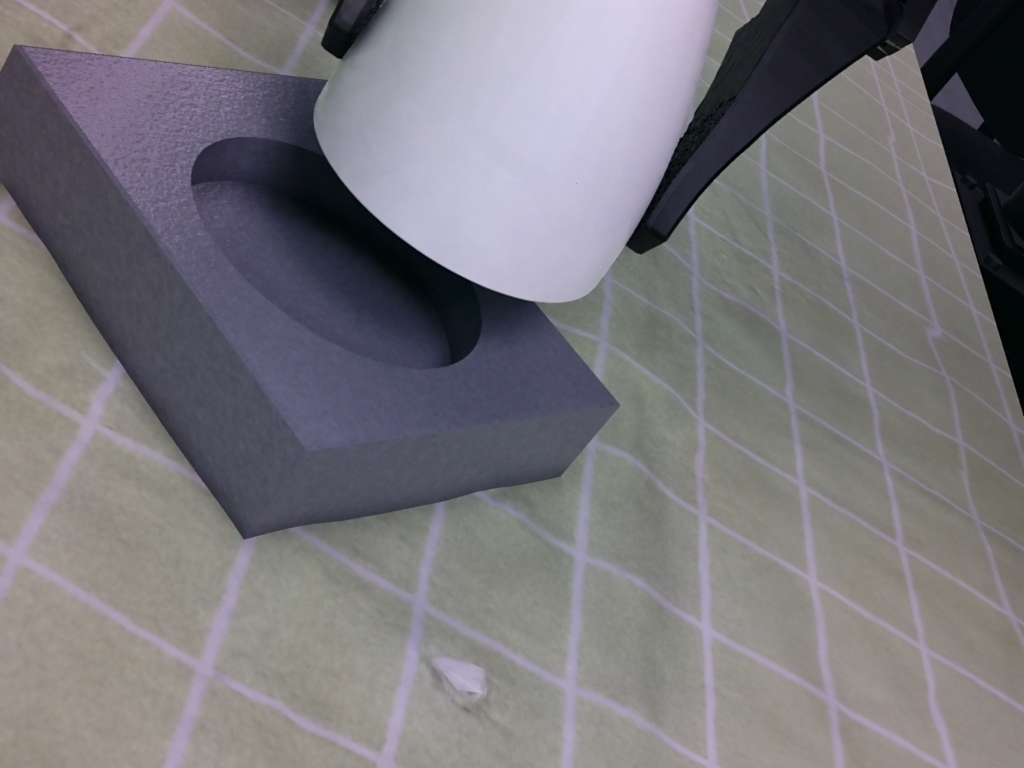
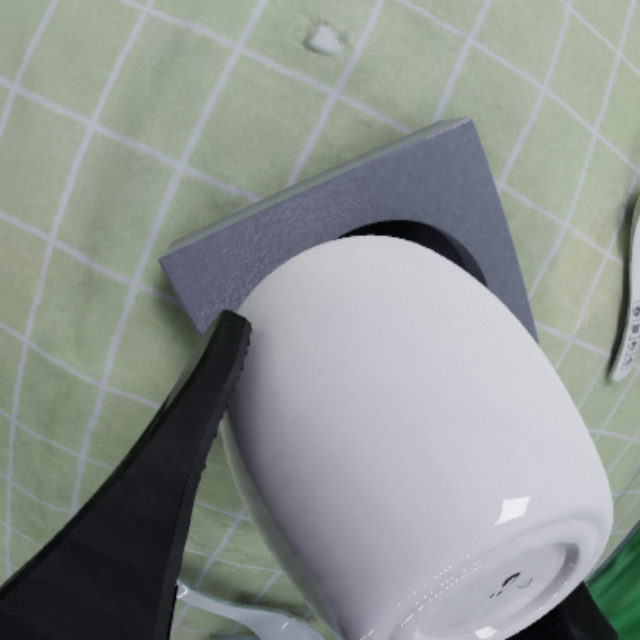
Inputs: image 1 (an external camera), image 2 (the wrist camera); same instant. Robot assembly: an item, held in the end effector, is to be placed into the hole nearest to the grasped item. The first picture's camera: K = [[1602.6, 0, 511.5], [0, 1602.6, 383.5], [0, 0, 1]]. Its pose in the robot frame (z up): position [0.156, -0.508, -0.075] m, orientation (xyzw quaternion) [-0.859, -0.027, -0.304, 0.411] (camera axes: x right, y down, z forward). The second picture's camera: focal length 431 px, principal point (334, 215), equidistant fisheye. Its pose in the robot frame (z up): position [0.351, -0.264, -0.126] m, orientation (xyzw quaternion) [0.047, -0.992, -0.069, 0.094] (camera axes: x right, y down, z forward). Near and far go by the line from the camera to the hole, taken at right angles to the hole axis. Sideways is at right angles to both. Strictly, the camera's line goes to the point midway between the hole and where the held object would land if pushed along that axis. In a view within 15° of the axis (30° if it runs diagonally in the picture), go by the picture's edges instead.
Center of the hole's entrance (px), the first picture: (341, 248)
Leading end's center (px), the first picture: (459, 191)
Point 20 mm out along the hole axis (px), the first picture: (384, 184)
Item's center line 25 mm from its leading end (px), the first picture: (515, 106)
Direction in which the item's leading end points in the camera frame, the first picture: [-0.52, 0.69, 0.50]
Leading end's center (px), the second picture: (361, 372)
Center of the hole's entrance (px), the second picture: (392, 334)
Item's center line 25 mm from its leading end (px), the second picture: (391, 423)
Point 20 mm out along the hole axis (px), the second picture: (413, 361)
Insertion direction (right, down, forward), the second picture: [-0.18, -0.15, 0.97]
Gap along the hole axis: 25.5 mm
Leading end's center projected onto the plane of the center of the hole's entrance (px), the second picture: (343, 335)
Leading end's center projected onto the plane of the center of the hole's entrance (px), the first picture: (402, 271)

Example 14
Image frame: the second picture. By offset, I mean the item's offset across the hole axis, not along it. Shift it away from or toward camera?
Away

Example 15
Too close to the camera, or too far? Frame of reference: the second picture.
Too close.

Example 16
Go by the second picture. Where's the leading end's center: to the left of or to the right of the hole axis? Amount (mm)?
14.0 mm left

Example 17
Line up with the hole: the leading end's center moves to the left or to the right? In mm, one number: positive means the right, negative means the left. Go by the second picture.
+14.0

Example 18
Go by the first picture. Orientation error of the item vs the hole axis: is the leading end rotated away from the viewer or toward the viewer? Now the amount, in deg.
1° away
